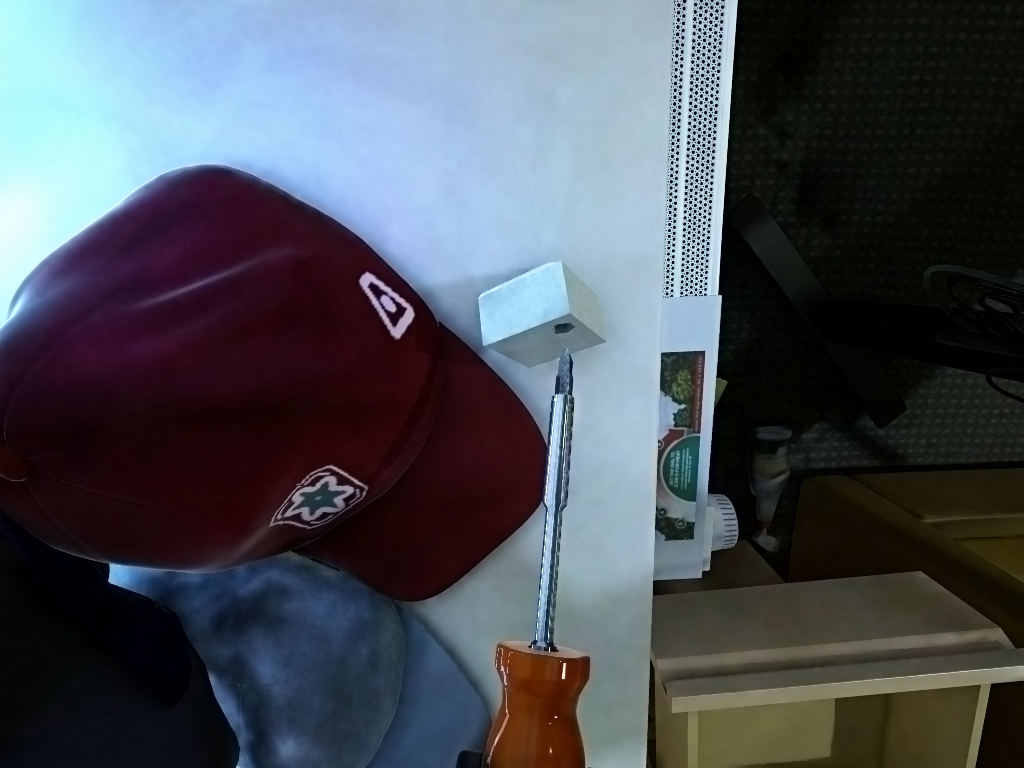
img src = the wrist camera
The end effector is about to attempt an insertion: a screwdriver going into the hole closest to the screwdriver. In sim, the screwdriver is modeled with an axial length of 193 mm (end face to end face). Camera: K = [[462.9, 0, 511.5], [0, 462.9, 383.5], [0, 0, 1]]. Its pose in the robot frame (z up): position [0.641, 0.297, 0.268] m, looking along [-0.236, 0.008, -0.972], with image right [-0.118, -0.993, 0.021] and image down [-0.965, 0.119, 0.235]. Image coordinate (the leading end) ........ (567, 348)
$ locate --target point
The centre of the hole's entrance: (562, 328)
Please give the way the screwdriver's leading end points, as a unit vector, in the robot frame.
[0.78, -0.22, -0.58]

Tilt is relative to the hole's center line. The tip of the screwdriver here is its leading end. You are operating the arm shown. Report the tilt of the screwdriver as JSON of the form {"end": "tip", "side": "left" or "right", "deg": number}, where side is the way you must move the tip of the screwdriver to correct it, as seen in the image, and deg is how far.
{"end": "tip", "side": "left", "deg": 12}

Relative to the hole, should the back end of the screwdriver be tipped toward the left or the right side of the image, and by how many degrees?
Toward the right side, 12 degrees

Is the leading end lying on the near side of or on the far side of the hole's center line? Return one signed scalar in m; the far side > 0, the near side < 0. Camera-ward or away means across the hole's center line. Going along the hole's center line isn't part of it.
-0.001

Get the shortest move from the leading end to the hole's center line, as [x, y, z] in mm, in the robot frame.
[-0.6, 0.3, -0.9]

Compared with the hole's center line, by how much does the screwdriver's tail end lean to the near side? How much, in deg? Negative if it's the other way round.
5

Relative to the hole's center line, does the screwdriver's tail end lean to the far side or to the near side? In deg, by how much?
5° to the near side

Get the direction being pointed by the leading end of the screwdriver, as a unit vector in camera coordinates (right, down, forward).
[0.11, -0.92, 0.38]

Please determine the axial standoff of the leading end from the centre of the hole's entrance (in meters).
0.010

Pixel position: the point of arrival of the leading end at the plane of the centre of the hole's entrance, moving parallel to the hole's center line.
(563, 327)
